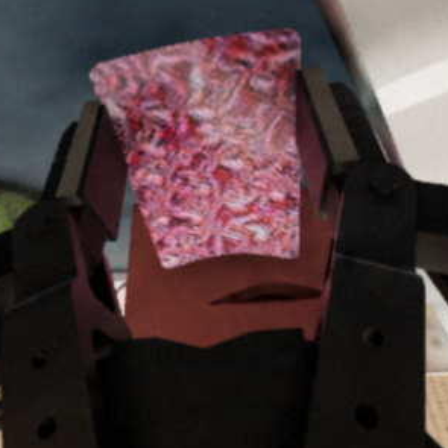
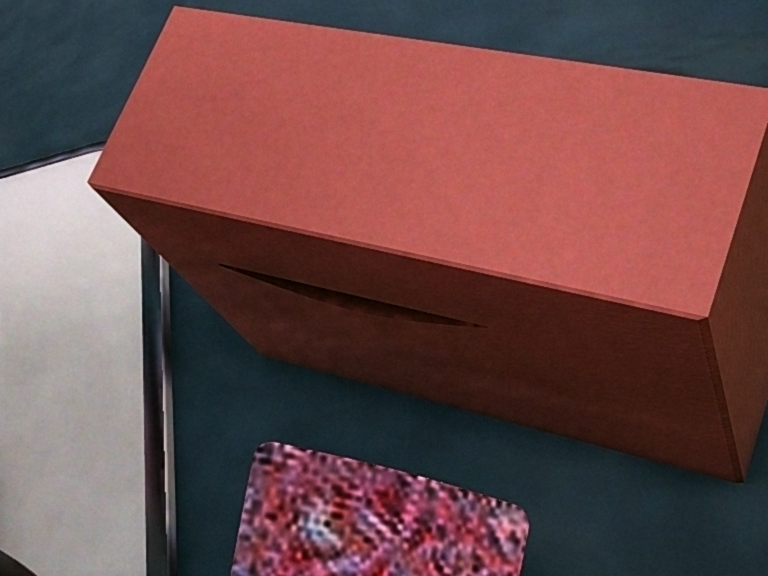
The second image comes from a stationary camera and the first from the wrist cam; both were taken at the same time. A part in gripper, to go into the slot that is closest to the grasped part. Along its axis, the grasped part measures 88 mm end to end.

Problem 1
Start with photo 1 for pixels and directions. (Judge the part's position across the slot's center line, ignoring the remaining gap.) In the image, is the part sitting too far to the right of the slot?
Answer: No

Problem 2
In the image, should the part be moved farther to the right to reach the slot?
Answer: Yes

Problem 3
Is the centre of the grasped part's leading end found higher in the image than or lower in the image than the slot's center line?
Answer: higher

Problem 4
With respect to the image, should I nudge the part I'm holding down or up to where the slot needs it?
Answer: down

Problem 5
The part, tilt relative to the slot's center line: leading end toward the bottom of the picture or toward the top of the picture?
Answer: down

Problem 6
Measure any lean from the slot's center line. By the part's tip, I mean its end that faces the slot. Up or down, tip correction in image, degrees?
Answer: Up 20°
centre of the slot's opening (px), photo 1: (270, 291)
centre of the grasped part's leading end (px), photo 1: (229, 259)
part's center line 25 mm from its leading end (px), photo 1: (221, 216)
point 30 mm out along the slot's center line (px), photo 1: (273, 272)
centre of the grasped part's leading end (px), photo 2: (394, 471)
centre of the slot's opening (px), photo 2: (352, 302)
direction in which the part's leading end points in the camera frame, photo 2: [0.19, -0.98, 0.01]
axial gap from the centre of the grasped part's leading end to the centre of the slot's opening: 27.2 mm
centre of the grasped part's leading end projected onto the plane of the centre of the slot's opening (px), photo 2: (444, 338)
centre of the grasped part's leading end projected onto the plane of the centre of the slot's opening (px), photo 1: (233, 277)
